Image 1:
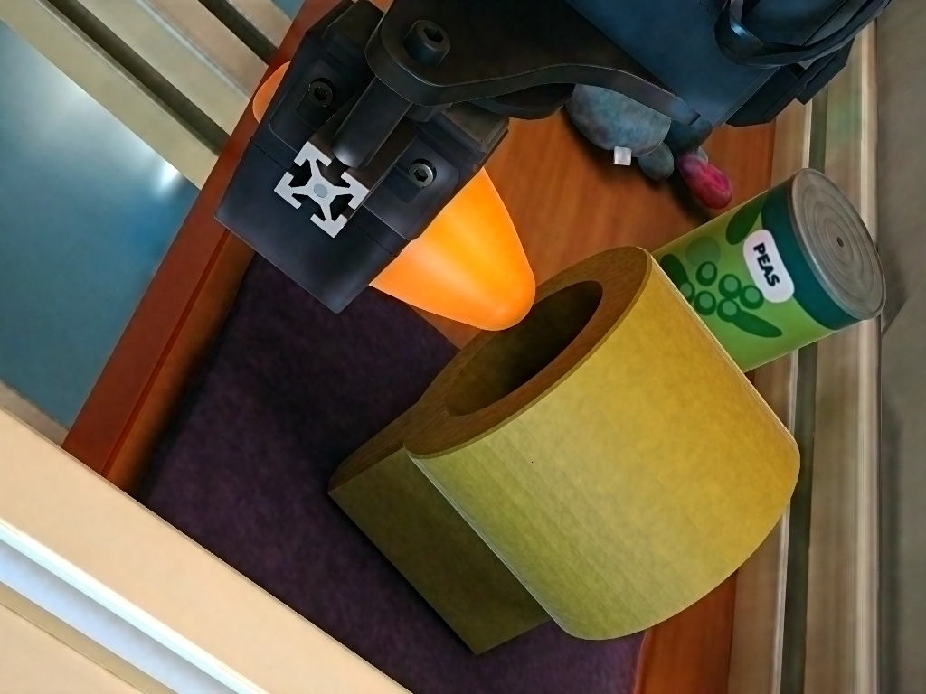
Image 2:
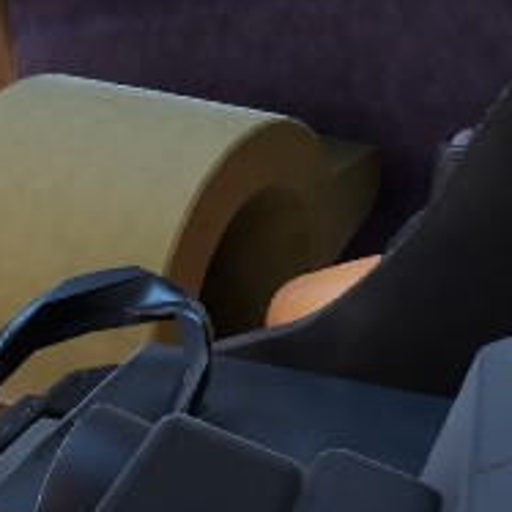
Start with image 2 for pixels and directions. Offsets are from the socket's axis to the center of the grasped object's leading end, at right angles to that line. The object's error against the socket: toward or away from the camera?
Toward

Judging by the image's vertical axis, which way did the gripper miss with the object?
Down

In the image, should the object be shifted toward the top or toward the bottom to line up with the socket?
Toward the top

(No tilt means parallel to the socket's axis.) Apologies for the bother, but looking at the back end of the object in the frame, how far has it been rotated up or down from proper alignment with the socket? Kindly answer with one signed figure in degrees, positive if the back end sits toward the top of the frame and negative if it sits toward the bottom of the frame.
+5.8°

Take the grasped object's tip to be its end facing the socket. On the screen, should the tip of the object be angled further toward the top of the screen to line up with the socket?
Yes

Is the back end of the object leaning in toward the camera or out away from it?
away
